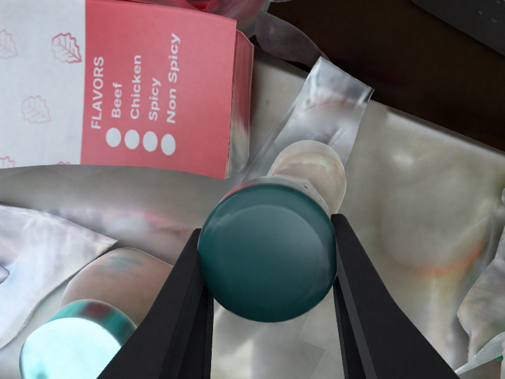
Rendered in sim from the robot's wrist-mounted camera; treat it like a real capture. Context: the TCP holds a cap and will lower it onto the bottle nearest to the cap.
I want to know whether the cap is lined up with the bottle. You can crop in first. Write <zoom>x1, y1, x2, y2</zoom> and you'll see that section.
<zoom>210, 130, 400, 320</zoom>
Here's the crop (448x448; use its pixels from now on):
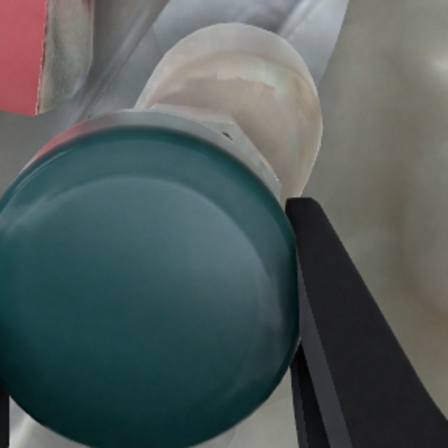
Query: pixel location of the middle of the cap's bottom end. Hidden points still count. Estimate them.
[140, 250]
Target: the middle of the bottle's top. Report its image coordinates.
[182, 213]
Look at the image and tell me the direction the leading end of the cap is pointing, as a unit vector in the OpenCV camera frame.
[0.06, -0.13, 0.99]
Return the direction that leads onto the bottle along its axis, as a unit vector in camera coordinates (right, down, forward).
[0.08, -0.13, 0.99]
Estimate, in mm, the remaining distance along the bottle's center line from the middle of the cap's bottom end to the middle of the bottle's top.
Unclear when looking along the axis: about 17 to 33 mm. A side view would settle it.
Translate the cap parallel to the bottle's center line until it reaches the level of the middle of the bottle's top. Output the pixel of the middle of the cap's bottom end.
[147, 211]
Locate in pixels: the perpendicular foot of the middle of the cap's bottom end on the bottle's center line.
[182, 252]
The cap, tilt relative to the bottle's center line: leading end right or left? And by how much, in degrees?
left, 1.0°
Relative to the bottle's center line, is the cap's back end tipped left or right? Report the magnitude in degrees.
right, 1.0°
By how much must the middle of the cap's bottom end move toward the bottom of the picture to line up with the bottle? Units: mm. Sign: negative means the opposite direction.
0.3
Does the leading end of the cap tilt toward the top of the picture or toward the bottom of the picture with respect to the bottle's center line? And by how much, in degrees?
down, 0.3°
